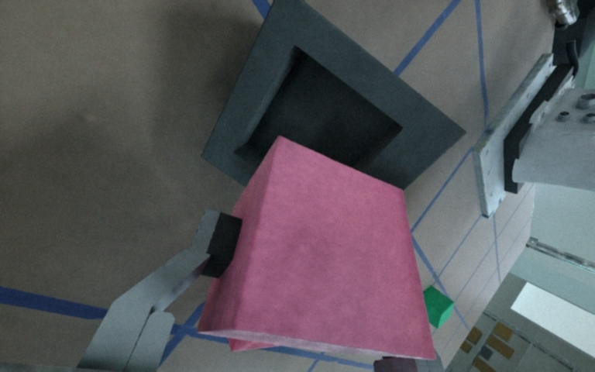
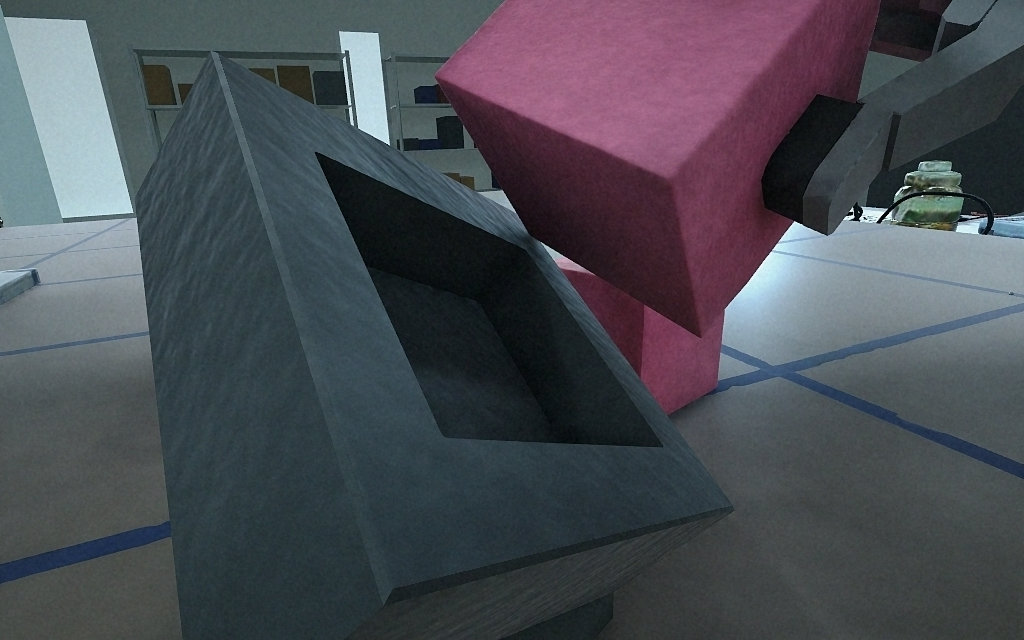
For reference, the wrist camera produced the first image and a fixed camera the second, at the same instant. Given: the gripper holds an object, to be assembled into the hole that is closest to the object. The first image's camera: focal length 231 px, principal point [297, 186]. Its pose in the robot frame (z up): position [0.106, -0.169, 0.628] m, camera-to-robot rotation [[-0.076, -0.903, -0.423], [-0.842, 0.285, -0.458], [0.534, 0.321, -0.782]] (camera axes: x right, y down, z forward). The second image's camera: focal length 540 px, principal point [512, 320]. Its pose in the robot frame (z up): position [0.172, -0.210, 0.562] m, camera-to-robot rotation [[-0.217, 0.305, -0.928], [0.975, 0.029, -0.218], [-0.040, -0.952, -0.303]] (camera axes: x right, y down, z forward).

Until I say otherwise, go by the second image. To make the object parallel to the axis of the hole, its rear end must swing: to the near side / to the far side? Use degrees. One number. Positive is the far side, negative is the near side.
-28.1
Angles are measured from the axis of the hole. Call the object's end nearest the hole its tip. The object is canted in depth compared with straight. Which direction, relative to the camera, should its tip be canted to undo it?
Away from the camera
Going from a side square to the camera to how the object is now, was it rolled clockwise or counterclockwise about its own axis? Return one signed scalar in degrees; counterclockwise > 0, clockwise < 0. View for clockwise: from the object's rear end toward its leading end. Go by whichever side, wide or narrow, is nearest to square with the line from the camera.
-34.8
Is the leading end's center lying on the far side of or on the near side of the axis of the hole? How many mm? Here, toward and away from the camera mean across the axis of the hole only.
Far side, 22.6 mm
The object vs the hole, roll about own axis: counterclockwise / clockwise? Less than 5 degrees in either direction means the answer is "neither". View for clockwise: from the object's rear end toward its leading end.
neither
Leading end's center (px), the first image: [309, 197]
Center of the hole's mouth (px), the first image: [310, 141]
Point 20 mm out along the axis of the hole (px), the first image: [303, 153]
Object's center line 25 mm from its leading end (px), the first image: [304, 247]
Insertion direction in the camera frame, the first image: [0.19, -0.43, 0.88]
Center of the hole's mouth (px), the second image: [500, 308]
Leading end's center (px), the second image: [576, 218]
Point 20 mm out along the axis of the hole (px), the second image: [572, 232]
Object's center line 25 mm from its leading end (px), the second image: [646, 135]
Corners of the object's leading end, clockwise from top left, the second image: [431, 76], [675, 180], [700, 340], [527, 236]
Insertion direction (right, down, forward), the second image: [-0.64, 0.67, 0.37]
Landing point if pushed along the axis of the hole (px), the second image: [520, 277]
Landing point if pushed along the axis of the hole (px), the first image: [314, 181]
